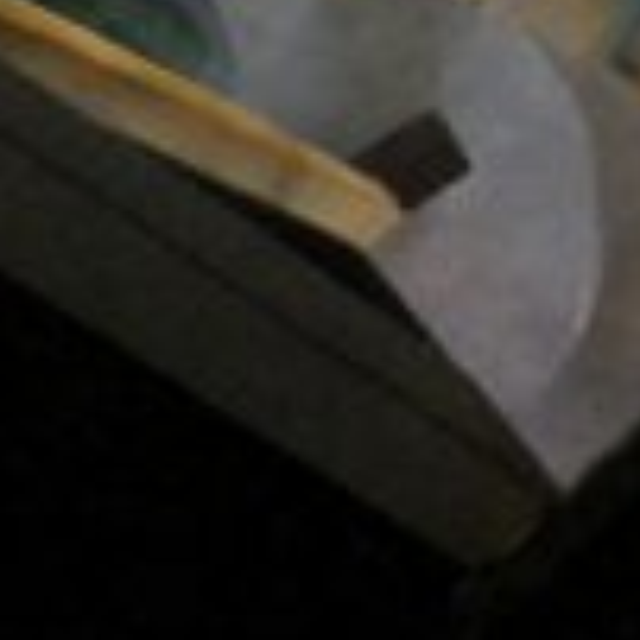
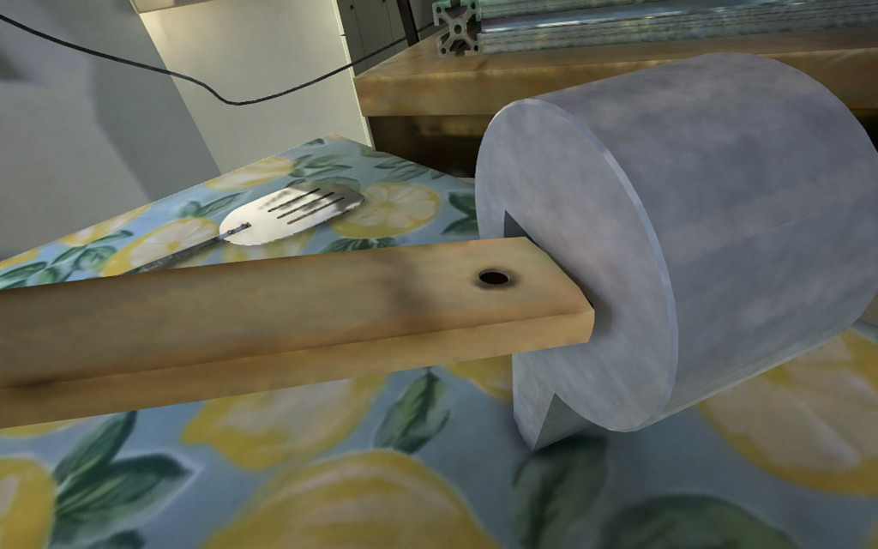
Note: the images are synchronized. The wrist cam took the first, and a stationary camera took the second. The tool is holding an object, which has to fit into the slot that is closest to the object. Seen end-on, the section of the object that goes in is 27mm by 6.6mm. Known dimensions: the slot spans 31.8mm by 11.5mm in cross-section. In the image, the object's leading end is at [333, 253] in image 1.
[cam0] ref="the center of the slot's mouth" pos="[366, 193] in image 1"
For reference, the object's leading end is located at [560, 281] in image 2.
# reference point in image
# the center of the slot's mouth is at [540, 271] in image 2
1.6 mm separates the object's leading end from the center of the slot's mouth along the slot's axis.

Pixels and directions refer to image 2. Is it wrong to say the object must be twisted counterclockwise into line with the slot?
Yes
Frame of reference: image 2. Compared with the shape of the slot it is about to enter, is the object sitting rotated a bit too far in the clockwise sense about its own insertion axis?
No
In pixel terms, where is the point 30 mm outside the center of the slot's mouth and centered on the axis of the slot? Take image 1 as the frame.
[219, 130]
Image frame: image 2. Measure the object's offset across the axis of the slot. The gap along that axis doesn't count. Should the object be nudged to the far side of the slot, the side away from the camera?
Yes
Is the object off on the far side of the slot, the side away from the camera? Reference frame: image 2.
No
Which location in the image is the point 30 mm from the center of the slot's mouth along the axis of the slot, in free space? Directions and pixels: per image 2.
[400, 320]
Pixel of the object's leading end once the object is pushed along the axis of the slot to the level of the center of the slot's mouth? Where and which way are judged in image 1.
[340, 256]
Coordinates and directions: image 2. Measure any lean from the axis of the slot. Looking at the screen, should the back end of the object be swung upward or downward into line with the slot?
downward
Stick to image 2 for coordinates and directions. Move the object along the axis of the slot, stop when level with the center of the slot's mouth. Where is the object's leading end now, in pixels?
[567, 278]
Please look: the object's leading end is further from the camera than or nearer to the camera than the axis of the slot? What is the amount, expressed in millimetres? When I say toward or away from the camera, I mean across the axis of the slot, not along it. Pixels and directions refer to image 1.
Further, 1.4 mm
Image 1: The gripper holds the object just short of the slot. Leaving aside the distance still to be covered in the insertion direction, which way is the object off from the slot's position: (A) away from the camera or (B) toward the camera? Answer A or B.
A
